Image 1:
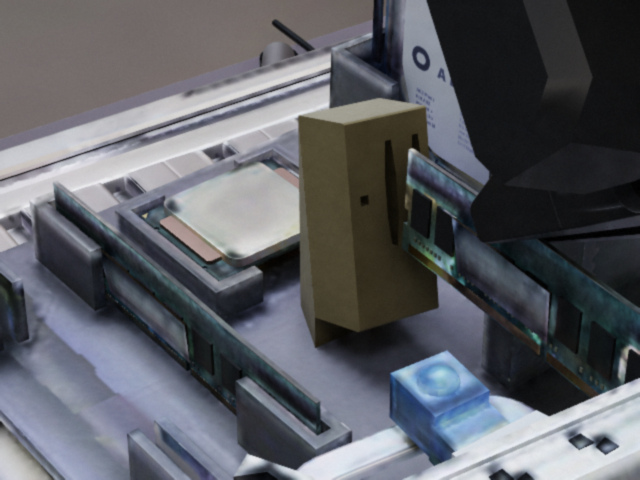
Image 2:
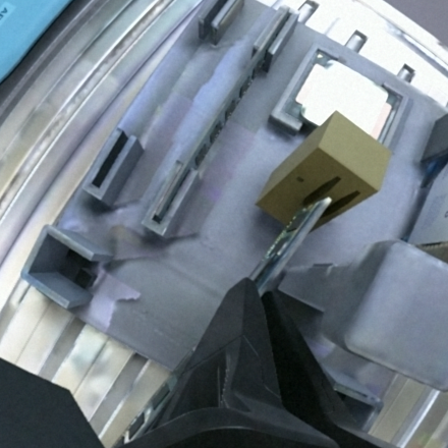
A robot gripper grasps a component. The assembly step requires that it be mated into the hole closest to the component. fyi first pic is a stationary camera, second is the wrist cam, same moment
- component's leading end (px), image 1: (407, 198)
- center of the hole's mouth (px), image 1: (391, 193)
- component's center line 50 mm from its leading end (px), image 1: (503, 271)
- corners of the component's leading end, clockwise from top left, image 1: (408, 149), (413, 148), (405, 246), (401, 247)
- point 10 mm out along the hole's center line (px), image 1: (413, 198)
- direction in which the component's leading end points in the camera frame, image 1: [-0.46, -0.40, 0.79]
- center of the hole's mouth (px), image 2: (318, 192)
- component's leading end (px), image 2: (313, 205)
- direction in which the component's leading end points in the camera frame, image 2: [0.60, -0.74, 0.31]
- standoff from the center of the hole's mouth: 6.9 mm
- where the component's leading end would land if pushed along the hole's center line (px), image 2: (318, 193)
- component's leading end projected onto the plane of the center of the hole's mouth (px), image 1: (392, 195)

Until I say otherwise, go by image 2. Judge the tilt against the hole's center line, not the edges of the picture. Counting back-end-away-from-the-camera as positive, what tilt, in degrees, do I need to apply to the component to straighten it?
-9 degrees

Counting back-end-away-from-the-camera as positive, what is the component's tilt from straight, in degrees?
9 degrees

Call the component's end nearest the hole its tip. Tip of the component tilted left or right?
Right

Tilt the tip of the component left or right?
Left

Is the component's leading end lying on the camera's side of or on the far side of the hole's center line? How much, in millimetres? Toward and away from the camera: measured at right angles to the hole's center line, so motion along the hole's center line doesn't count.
far side, 0.4 mm

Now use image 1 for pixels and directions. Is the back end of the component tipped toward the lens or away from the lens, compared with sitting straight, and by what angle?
Toward the lens, 3°

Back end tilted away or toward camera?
toward
